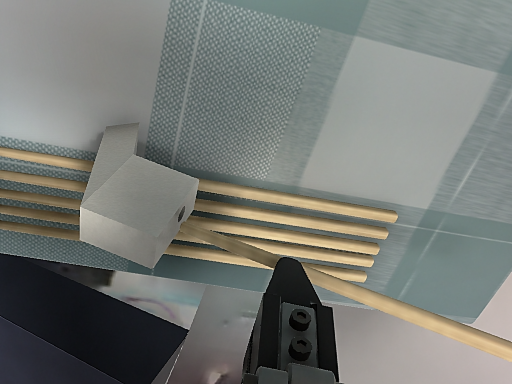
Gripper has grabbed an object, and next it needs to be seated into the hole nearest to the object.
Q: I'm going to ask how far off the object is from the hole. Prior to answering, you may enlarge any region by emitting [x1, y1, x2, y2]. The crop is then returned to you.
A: [130, 180, 260, 310]
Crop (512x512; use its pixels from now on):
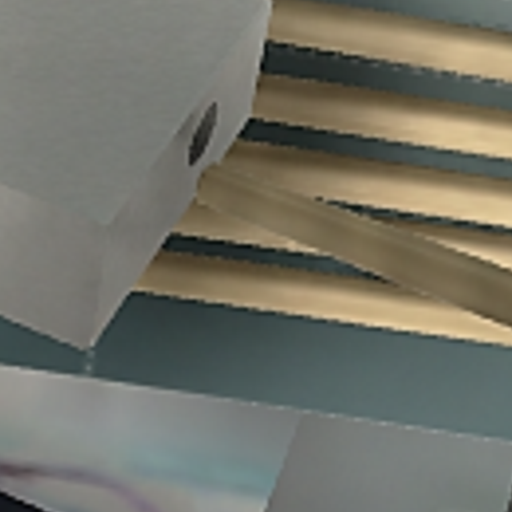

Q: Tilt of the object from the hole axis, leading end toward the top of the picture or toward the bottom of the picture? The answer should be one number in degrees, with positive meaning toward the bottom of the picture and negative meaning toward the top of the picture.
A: 1

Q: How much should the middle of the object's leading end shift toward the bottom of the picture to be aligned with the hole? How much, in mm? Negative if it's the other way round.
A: -4.1

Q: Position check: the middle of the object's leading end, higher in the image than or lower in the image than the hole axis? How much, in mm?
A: lower, 4.1 mm

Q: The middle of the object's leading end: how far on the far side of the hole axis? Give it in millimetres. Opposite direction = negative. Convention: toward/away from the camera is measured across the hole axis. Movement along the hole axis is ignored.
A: -2.8
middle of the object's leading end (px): (201, 180)
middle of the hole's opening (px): (203, 134)
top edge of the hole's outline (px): (216, 102)
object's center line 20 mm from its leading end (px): (397, 255)
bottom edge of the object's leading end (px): (192, 201)
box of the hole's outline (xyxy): [188, 102, 217, 166]
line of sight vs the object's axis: 74°
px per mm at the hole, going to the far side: 2.4
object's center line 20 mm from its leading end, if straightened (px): (399, 258)
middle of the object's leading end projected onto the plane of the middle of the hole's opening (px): (180, 172)
